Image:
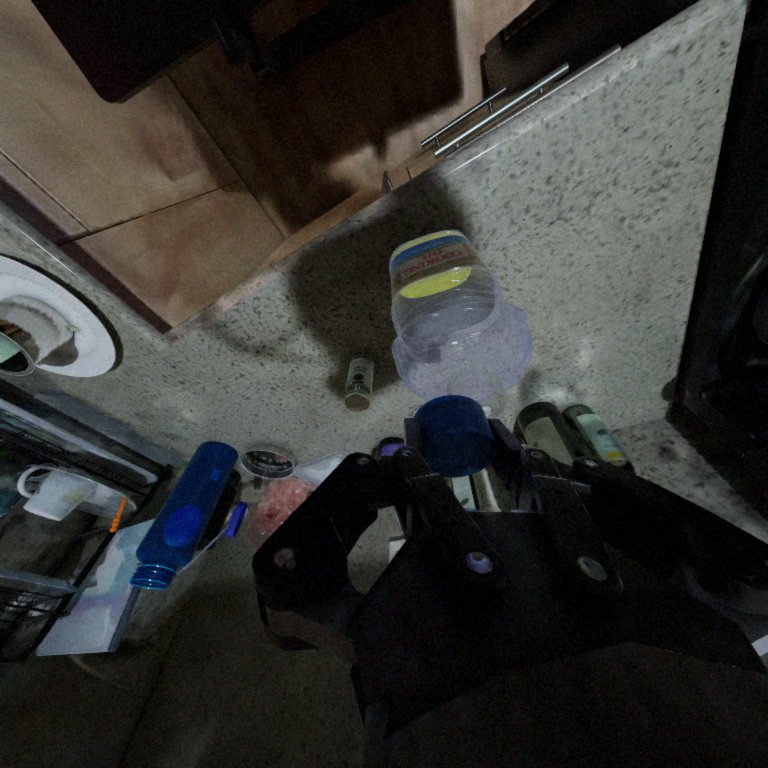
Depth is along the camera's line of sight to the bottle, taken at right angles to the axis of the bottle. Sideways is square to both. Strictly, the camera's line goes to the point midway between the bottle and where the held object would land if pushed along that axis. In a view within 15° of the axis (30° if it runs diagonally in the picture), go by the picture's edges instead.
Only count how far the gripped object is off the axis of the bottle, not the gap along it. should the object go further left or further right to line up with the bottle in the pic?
further right

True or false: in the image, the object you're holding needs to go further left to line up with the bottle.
False

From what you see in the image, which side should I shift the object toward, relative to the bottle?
The right

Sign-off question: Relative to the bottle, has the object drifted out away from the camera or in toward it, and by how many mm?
In toward the camera, 13.5 mm

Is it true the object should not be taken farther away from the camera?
No
